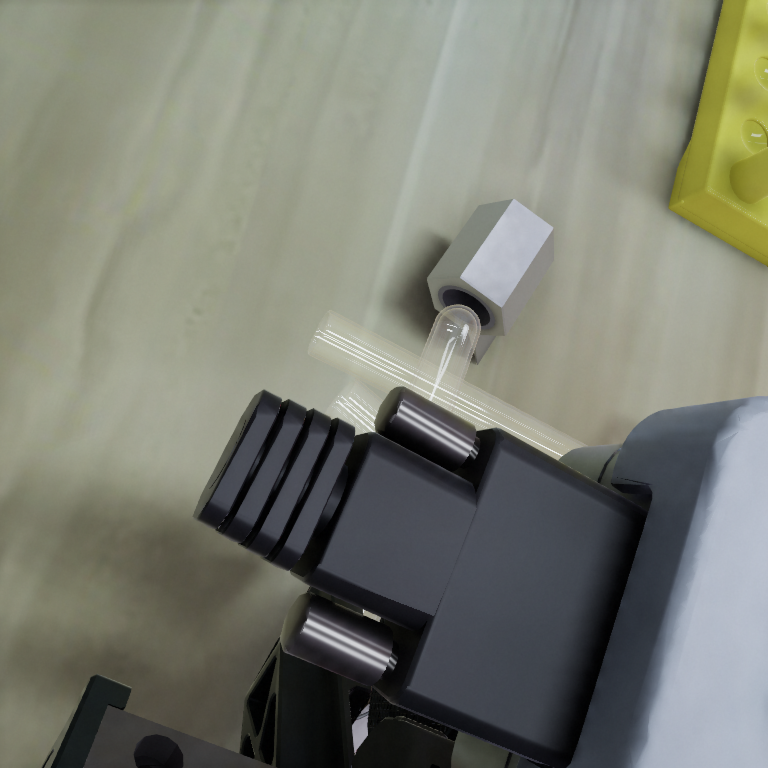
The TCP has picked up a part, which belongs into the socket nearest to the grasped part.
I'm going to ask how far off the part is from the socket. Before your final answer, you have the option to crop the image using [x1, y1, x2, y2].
[360, 240, 540, 420]
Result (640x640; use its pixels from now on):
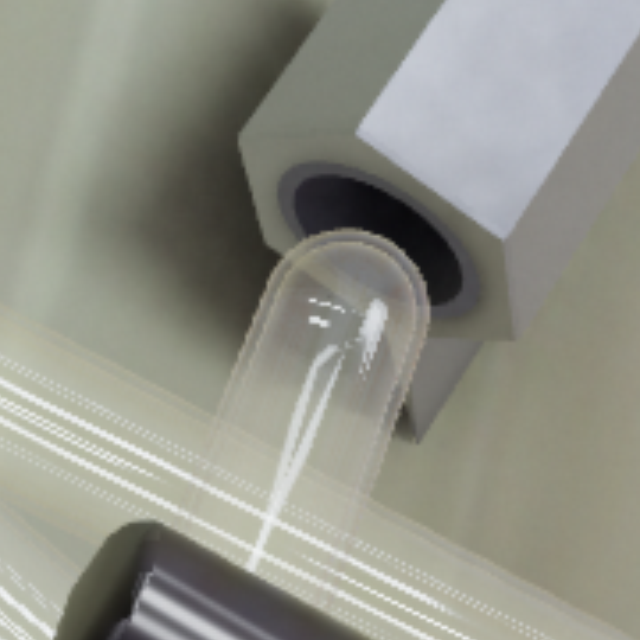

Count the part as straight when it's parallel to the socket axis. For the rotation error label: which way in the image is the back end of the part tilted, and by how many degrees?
Right, 12°

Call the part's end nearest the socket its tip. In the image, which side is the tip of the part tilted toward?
Left

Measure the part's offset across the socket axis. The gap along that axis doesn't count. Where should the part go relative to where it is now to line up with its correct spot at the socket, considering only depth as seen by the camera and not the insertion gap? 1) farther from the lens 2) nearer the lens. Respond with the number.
1

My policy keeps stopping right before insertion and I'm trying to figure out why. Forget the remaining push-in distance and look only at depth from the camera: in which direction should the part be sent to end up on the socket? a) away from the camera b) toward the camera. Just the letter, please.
a

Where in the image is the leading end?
(370, 245)

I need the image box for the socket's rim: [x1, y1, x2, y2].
[293, 174, 462, 305]

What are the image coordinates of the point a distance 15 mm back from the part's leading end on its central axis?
(314, 397)

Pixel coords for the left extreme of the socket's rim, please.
(296, 188)

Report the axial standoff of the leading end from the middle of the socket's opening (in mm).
1

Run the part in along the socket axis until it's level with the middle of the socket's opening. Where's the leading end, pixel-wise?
(377, 235)
